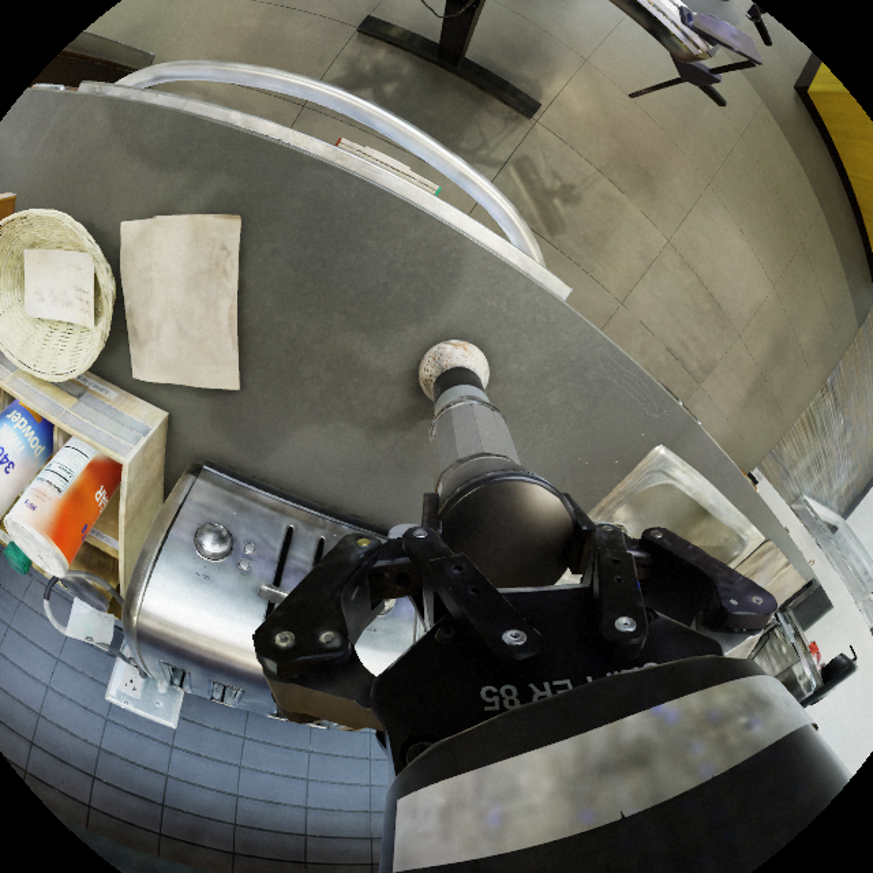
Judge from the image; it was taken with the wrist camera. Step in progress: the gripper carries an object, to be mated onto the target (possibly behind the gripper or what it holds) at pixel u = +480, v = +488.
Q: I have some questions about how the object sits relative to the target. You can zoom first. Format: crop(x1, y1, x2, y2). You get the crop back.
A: crop(350, 410, 600, 660)
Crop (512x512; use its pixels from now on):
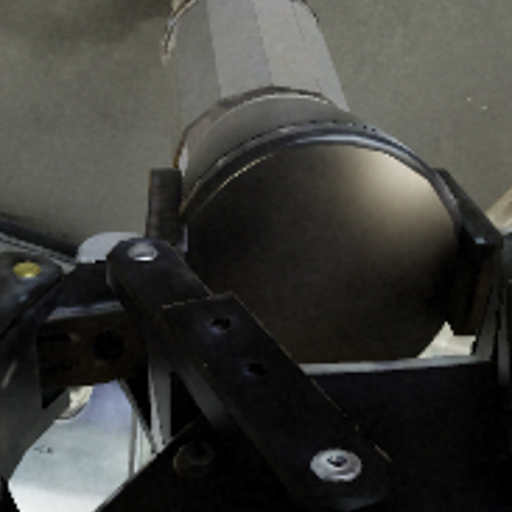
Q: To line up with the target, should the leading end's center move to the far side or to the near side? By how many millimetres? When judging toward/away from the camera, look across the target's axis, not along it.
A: 0 mm
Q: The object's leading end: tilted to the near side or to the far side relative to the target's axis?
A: Far side
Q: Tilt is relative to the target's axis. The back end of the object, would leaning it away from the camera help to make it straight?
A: Yes
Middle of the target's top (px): [267, 159]
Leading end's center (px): [282, 190]
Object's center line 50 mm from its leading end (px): [316, 279]
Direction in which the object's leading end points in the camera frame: [0.00, -0.17, 0.99]
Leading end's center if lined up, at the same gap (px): [274, 192]
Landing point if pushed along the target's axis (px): [274, 157]
